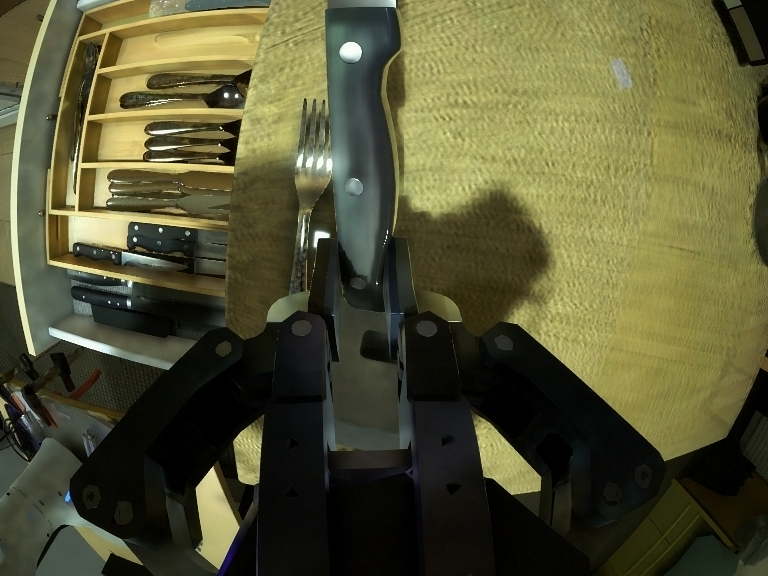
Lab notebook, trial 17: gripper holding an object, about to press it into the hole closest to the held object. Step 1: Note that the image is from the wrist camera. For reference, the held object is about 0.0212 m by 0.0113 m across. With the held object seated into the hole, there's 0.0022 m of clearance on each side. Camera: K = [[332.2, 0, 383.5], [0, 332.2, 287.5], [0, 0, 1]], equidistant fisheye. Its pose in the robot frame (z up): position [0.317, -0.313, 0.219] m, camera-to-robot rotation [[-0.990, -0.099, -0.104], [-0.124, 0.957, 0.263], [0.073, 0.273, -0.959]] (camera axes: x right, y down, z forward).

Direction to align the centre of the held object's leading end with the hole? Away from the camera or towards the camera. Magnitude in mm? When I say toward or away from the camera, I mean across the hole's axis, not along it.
4 mm towards

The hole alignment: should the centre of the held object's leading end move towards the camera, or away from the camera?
towards

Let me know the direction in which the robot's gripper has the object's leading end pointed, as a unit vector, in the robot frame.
[-0.13, 0.87, -0.48]

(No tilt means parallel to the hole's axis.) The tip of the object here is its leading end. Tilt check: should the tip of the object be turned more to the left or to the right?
left

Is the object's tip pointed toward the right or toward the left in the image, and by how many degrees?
Toward the right, 8°

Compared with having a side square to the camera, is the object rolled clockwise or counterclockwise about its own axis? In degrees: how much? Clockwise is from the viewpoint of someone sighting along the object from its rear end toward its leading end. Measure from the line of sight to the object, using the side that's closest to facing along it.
13 deg clockwise

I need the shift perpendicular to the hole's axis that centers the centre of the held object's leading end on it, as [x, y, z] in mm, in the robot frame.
[-10.9, 3.4, 5.1]

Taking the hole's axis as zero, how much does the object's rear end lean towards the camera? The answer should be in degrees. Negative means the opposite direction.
-4

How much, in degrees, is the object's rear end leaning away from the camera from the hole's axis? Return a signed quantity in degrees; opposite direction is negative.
4

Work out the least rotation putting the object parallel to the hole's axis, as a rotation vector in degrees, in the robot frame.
[-5, -4, -6]

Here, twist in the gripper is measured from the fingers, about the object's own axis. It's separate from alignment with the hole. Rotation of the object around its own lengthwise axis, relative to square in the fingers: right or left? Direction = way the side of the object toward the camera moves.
left
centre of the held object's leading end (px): (371, 304)
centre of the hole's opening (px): (388, 348)
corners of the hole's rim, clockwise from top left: (364, 328), (416, 339), (413, 367), (358, 356)
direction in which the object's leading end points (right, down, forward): [-0.01, 0.71, 0.70]
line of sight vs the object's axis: 43 deg
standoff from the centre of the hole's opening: 24 mm
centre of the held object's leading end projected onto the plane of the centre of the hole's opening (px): (365, 334)
